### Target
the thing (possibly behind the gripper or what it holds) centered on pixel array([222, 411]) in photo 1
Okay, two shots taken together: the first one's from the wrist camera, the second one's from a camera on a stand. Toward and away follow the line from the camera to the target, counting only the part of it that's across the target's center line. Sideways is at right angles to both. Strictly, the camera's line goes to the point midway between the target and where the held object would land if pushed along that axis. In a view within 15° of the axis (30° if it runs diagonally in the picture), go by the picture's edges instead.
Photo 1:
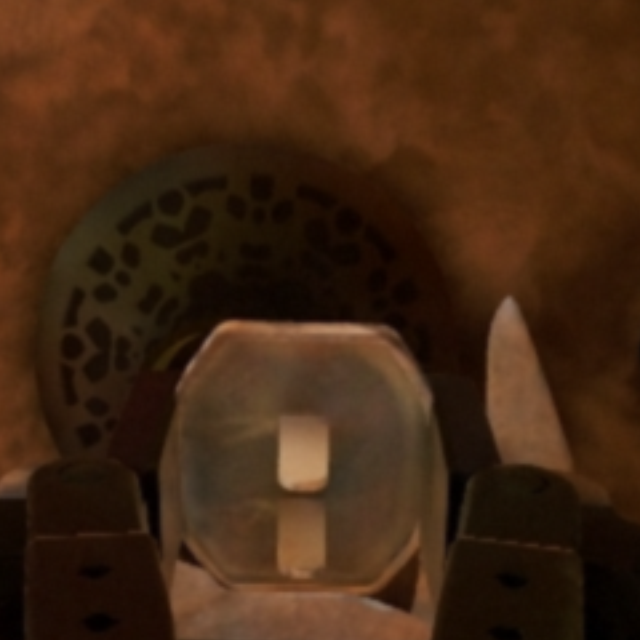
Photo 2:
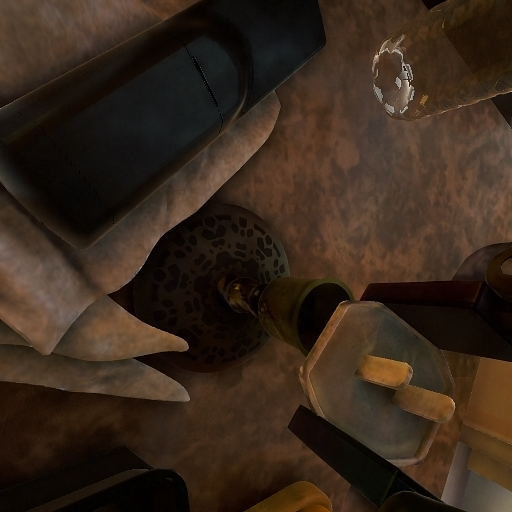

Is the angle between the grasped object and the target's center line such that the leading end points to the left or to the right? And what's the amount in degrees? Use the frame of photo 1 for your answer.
0 degrees

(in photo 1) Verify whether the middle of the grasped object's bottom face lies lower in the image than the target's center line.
Yes

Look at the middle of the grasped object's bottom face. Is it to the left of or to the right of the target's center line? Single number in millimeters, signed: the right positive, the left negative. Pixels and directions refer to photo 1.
12.9

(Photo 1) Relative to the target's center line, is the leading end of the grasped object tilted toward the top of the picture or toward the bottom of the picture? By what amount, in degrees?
19 degrees up

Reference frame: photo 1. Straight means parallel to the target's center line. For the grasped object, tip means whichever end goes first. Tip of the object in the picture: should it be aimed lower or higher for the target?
lower
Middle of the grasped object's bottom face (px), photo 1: (303, 457)
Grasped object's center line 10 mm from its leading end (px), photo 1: (302, 494)
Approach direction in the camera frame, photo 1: [0.00, -0.20, 0.98]
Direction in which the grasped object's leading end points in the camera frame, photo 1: [0.01, -0.50, 0.86]
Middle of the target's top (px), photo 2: (326, 319)
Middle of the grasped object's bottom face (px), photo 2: (376, 379)
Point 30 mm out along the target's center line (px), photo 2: (401, 341)
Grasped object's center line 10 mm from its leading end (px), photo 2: (401, 386)
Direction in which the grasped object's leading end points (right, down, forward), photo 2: [-0.27, 0.16, 0.95]
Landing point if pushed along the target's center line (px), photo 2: (304, 348)
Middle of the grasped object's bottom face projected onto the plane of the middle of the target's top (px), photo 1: (304, 426)

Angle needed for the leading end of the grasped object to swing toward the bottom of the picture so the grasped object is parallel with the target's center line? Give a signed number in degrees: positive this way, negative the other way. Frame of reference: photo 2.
-6

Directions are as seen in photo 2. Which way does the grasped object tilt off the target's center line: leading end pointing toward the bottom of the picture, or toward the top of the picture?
Down
